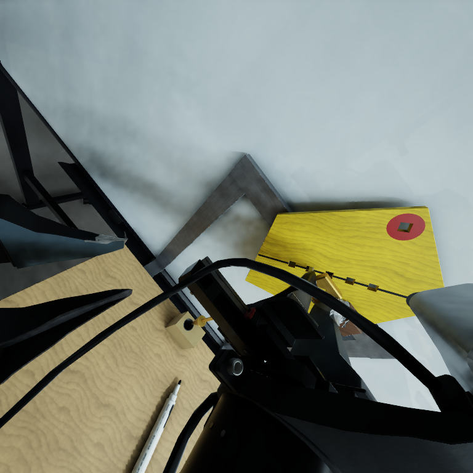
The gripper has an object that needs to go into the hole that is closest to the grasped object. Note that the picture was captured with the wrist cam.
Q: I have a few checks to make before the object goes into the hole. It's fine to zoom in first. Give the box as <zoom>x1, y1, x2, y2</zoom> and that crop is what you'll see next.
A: <zoom>140, 260, 240, 360</zoom>
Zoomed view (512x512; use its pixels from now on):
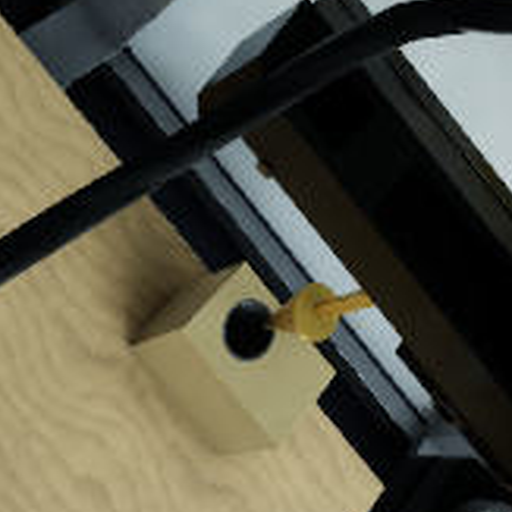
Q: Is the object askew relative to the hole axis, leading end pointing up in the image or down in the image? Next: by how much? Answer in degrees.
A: 1° up
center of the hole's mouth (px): (249, 329)
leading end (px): (265, 324)
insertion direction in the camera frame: [-0.61, 0.46, 0.64]
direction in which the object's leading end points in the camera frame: [-0.63, 0.44, 0.64]
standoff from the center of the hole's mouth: 7.7 mm
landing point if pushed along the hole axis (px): (255, 328)
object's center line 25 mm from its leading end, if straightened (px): (301, 313)
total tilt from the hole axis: 2°
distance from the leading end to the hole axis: 2.3 mm
